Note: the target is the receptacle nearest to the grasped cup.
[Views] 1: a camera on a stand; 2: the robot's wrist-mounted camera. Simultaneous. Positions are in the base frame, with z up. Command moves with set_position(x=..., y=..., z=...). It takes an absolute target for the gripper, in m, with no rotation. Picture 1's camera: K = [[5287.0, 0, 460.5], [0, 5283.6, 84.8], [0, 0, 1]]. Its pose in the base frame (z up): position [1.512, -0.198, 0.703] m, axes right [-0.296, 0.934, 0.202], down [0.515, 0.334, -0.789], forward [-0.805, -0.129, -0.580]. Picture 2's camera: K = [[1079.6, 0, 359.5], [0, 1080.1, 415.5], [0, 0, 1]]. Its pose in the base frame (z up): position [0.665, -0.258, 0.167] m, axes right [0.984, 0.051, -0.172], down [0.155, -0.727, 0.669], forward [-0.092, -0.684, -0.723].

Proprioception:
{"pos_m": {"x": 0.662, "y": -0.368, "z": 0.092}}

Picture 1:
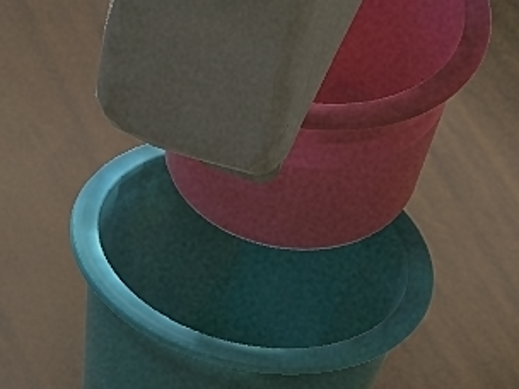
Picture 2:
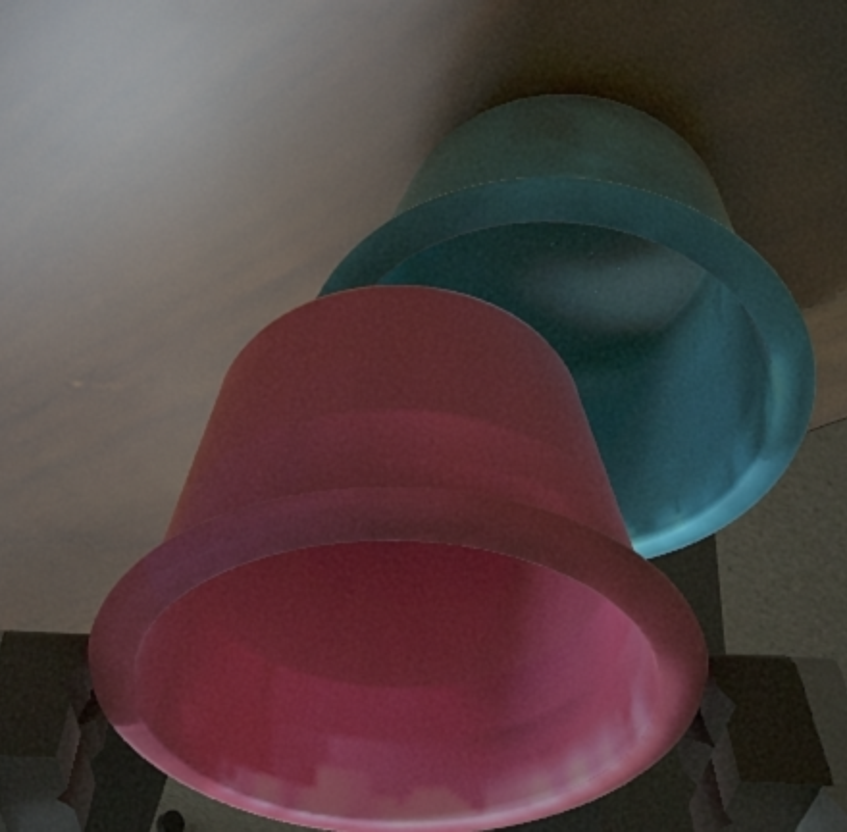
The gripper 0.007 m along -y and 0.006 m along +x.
set_position(x=0.668, y=-0.375, z=0.092)
